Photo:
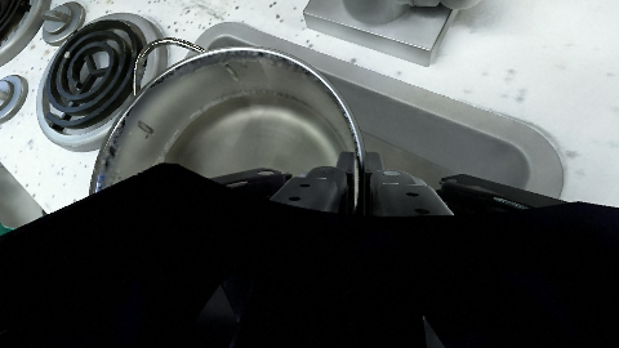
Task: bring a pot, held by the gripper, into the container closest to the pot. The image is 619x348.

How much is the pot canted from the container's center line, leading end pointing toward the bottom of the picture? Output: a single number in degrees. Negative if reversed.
+3

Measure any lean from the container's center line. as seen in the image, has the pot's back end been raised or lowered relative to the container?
it's been raised.

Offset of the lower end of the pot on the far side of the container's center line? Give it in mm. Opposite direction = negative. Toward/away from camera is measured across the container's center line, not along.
+9.4

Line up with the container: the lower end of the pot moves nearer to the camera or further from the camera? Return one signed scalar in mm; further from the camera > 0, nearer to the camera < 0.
-9.4

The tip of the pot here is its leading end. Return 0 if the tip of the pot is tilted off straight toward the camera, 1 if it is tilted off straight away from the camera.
1
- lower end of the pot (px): (256, 192)
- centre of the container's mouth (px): (280, 184)
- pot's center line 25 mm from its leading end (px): (243, 184)
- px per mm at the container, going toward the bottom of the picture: 1.6
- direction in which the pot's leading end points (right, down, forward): [0.24, 0.37, 0.90]
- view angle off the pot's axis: 19°
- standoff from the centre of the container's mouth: 6.8 mm
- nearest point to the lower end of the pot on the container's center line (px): (277, 182)
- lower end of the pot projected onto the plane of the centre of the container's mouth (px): (260, 193)
